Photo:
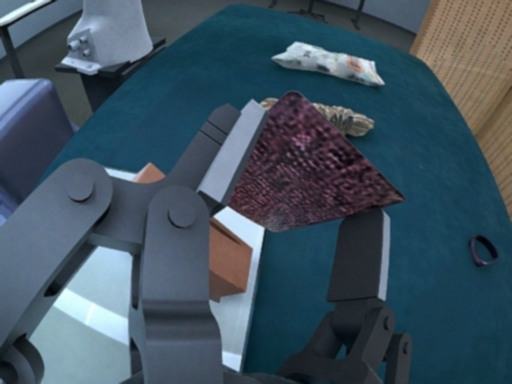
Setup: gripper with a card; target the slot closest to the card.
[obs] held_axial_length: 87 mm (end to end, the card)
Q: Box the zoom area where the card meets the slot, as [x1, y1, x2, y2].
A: [130, 60, 400, 330]
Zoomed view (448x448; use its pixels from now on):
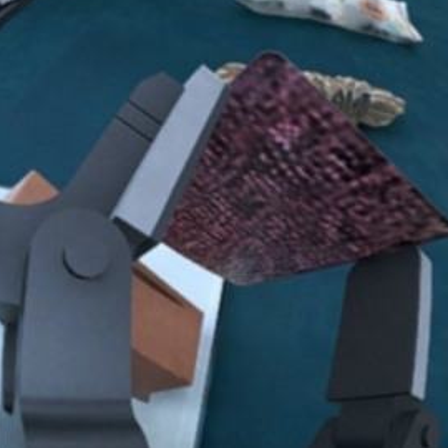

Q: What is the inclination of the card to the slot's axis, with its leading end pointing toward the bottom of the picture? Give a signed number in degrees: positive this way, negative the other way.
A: -1

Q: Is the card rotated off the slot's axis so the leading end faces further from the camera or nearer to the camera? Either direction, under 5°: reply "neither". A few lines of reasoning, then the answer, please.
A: If it were straight, the card would be seen about 54° from end-on
It's seen about 28° from end-on
Its tail end leans 54 - 28 = 26° nearer to the camera, so its leading end points further from the camera
Answer: Further

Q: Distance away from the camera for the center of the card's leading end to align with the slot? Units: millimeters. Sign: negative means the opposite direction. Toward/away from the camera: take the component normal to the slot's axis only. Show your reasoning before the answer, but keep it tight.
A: Leading end at (176, 249), slot at (133, 269)
Gap along the axis ≈ 20.7 mm
Pushed straight in, it lands at (135, 268)
Its miss has a component of 2.9 px further from the camera
Scale that way ≈ 1.8 px/mm
Offset = 2.9 / 1.8 = 1.6 mm
Answer: -1.6

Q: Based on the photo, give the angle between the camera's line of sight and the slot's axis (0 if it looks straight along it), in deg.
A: 48

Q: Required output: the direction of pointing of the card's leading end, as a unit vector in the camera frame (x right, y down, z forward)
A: [-0.49, 0.25, 0.83]

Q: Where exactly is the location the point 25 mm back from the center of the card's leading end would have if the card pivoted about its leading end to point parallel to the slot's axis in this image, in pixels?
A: (235, 220)
